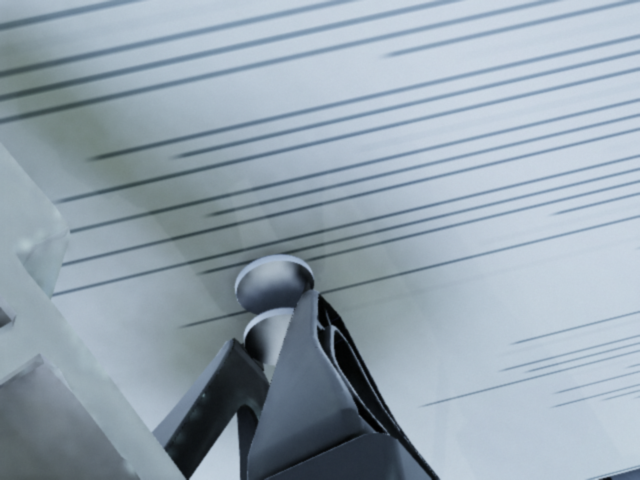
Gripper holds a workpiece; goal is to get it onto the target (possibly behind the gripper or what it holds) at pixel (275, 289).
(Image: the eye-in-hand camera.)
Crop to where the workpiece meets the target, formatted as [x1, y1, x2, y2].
[170, 200, 350, 380]
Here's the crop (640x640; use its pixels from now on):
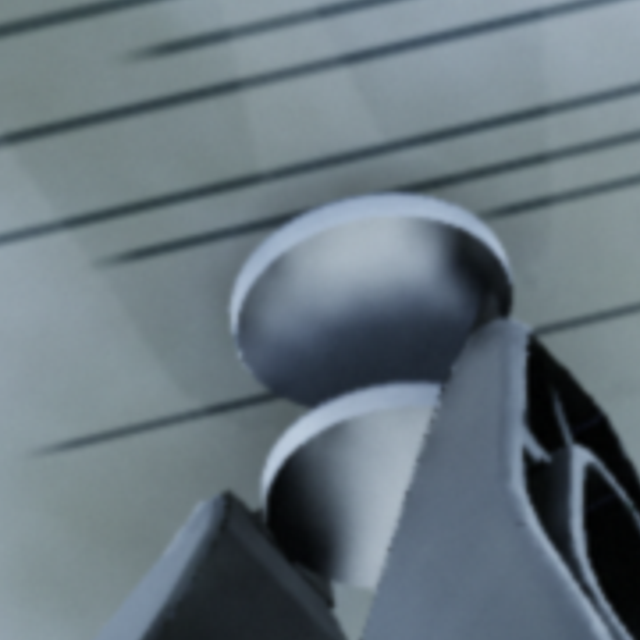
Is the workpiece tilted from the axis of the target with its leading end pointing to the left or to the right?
right
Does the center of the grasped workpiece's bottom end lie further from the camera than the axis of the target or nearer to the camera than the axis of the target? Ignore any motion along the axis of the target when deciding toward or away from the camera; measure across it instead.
further
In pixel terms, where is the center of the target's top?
(376, 318)
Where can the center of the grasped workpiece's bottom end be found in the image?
(399, 467)
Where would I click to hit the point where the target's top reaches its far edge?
(397, 410)
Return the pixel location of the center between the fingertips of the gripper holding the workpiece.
(397, 464)
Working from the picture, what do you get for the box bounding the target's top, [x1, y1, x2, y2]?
[236, 214, 513, 415]
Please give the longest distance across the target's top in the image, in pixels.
285 px
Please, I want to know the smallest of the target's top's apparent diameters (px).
193 px
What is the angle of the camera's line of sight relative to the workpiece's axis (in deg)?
48.6°
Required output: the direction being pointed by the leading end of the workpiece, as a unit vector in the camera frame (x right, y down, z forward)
[-0.13, -0.66, 0.74]
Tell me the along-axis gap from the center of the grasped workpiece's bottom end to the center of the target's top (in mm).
3.7 mm
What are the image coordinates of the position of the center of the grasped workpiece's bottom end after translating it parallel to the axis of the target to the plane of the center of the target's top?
(390, 429)
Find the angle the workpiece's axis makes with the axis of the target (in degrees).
4.7°
